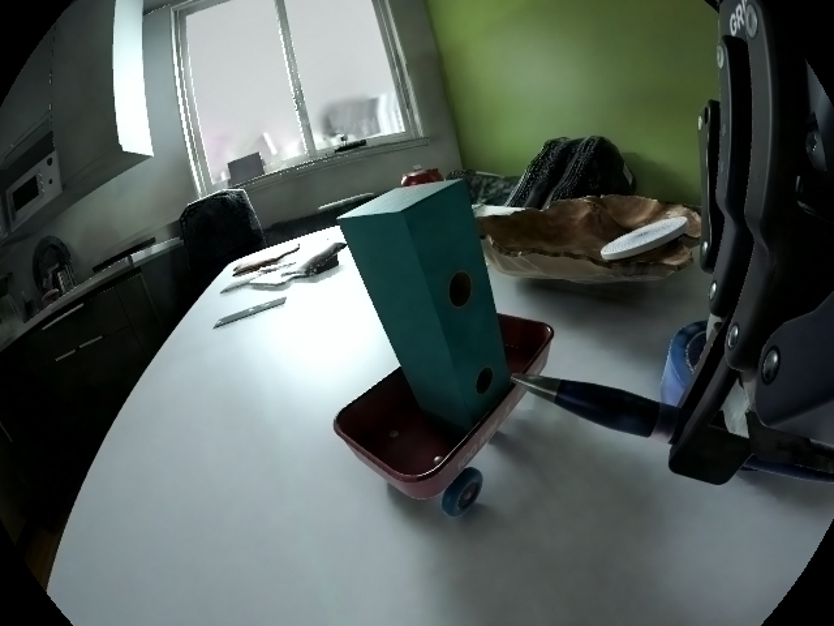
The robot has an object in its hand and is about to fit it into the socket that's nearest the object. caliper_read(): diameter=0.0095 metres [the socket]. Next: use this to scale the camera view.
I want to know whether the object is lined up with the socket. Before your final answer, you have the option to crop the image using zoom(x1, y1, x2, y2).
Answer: zoom(440, 280, 640, 480)
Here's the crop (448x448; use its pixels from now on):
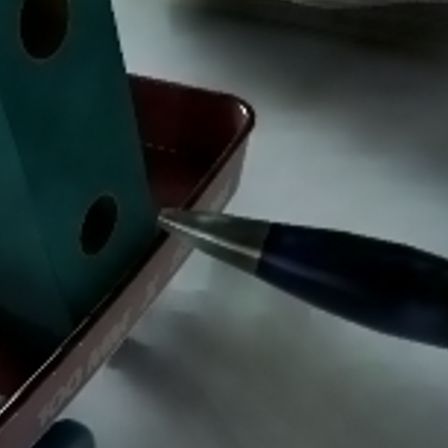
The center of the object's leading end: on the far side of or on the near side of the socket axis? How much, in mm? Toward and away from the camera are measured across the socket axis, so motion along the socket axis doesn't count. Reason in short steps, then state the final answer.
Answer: Leading end at (160,216), socket at (99,225)
Gap along the axis ≈ 10.7 mm
Pushed straight in, it lands at (96,195)
Its miss has a component of 12.4 px to the near side
Scale that way ≈ 3.37 px/mm
Offset = 12.4 / 3.37 = 3.7 mm
Answer: 3.7 mm to the near side
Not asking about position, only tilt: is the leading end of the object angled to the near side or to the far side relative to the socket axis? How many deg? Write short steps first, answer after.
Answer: If it were straight, the object would be seen about 65° from end-on
It's seen about 76° from end-on
Its rear end leans 76 - 65 = 11° to the far side, so its leading end points to the near side
Answer: 11 deg to the near side
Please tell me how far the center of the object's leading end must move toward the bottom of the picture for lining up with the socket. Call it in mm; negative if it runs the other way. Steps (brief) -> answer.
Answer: Leading end at (160,216), socket at (99,225)
Gap along the axis ≈ 10.7 mm
Pushed straight in, it lands at (96,195)
Its miss has a component of 26.7 px toward the top of the picture
Scale that way ≈ 6.91 px/mm
Offset = 26.7 / 6.91 = 3.9 mm
Answer: 3.9
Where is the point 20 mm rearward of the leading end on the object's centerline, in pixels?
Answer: (300,261)
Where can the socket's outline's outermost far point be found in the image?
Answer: (113,229)
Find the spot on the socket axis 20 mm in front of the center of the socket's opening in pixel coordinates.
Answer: (220,267)
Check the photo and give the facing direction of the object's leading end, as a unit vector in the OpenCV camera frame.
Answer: [-0.80, -0.22, 0.55]
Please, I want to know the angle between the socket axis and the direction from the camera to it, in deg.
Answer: 61
